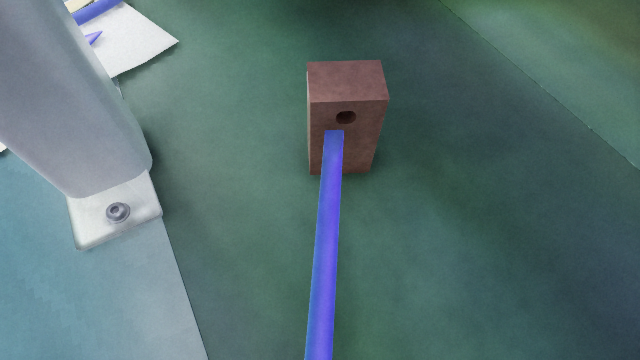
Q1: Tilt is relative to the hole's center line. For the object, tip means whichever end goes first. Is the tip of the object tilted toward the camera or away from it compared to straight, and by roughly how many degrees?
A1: Away from the camera, 2°
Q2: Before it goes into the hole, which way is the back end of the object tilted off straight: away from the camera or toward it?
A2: The back end is tilted 2° toward the camera.
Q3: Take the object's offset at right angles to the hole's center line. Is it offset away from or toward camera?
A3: Toward
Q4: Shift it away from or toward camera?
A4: Away
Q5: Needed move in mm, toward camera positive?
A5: -1.0 mm
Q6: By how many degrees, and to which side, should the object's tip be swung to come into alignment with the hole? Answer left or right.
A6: 8 degrees, left
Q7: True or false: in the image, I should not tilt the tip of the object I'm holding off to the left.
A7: False
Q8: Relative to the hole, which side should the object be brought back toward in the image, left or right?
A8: Right
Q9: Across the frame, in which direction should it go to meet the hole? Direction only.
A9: right
